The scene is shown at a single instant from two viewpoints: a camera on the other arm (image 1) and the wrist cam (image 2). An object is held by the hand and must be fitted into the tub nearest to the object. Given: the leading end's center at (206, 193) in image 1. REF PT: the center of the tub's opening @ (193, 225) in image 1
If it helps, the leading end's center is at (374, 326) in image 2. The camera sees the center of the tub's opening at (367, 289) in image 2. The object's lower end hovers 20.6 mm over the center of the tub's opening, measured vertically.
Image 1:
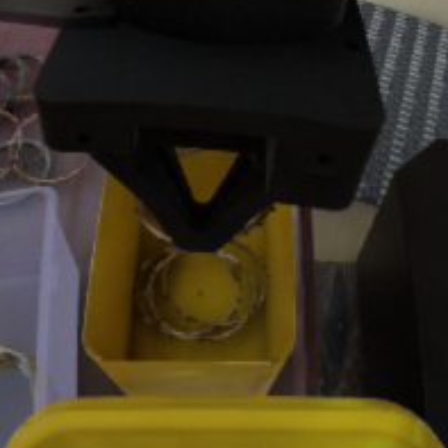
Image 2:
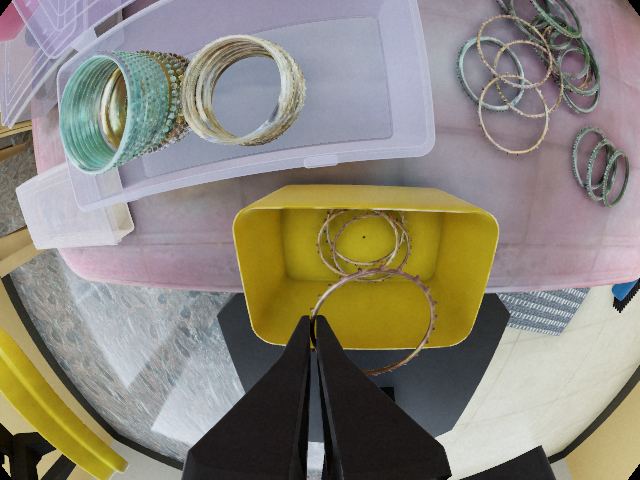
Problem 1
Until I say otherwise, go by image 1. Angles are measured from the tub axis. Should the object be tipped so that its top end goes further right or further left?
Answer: right
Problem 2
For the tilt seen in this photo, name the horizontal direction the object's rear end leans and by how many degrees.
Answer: Left, 7°
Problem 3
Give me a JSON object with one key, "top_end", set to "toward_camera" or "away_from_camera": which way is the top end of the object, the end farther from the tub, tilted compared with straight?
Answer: {"top_end": "away_from_camera"}
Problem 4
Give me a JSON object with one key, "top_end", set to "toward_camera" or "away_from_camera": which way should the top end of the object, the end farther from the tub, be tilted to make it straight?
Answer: {"top_end": "toward_camera"}
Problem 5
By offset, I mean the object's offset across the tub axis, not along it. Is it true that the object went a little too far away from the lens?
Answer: Yes
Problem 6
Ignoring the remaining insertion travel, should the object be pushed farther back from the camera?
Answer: No.
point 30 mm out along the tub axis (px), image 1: (190, 183)
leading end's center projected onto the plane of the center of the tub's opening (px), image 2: (371, 298)
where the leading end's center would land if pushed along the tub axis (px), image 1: (207, 221)
